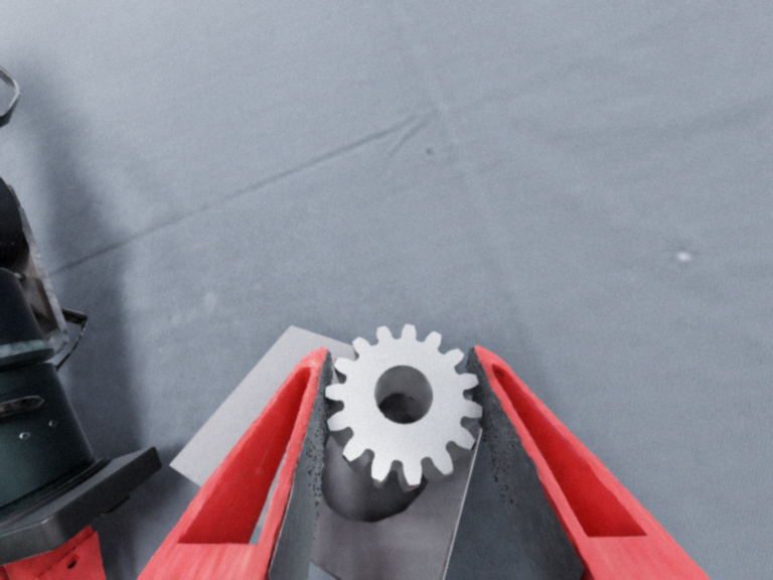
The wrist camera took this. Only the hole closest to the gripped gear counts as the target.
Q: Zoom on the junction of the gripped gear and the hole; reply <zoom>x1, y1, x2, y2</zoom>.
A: <zoom>200, 290, 490, 580</zoom>
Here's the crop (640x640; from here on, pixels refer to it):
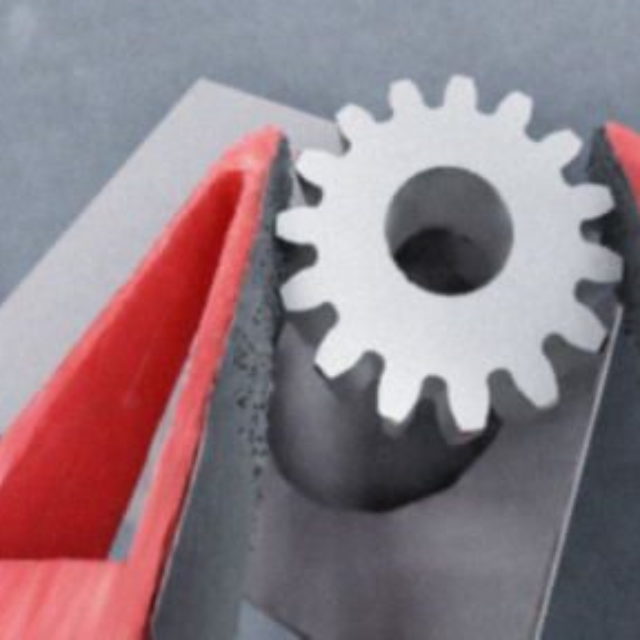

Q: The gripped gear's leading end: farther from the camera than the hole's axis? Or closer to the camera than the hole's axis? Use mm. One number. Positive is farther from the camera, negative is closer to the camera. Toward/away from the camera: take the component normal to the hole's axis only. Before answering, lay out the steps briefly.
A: Leading end at [438, 278], hole at [376, 340]
Gap along the axis ≈ 7.1 mm
Pushed straight in, it lands at [442, 299]
Its miss has a component of 19.2 px farther from the camera
Scale that way ≈ 6.44 px/mm
Offset = 19.2 / 6.44 = 3.0 mm
Answer: 3.0

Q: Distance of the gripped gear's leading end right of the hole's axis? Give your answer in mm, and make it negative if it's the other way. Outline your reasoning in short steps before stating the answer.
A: Leading end at [438, 278], hole at [376, 340]
Gap along the axis ≈ 7.1 mm
Pushed straight in, it lands at [442, 299]
Its miss has a component of 73.6 px right
Scale that way ≈ 6.51 px/mm
Offset = 73.6 / 6.51 = 11.3 mm
Answer: 11.3

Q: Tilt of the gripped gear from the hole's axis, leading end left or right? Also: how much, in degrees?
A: 4° left

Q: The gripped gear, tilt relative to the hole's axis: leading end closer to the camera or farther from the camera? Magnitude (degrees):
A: 15° farther

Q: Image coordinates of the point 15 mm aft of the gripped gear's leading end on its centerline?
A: [443, 252]

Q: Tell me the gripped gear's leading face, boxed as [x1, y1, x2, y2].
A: [298, 146, 578, 443]

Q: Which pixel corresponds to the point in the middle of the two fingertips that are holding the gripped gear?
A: [439, 183]

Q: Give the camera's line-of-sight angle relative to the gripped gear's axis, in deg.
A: 13

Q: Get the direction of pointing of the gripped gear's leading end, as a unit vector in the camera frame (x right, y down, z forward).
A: [-0.02, 0.57, 0.82]

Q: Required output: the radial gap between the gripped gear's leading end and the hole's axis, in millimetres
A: 11.7
